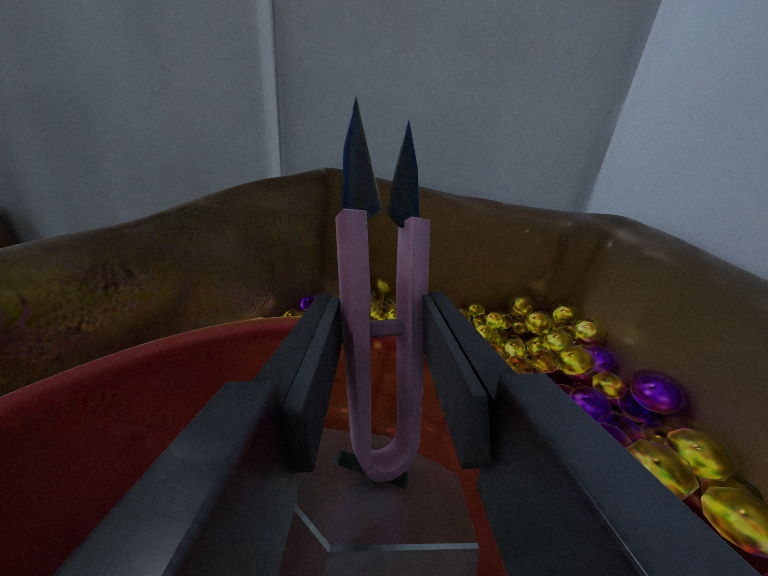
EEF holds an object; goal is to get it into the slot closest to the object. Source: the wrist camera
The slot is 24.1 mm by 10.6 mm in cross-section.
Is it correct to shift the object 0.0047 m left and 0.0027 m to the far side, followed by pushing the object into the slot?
Not yet. Swing the object's back end 12° right and 16° to the far side, pivoting on its leading end. Twist it 36° clockwise, as seen from its back end. Then make that move, and push it straight in.
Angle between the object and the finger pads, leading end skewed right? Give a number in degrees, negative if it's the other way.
0
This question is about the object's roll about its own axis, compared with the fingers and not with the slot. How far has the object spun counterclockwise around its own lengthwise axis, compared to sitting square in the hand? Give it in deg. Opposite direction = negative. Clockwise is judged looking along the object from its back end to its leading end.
22
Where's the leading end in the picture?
(385, 469)
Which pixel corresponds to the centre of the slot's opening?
(370, 467)
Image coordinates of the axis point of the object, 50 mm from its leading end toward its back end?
(384, 306)
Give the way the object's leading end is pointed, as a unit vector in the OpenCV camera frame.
[0.01, 1.00, 0.01]
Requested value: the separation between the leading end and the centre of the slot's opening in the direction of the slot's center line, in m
0.0018 m
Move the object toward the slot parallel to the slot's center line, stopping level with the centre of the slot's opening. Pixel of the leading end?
(384, 476)
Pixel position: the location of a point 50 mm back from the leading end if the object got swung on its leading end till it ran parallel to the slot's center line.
(416, 311)
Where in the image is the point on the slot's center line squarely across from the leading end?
(371, 461)
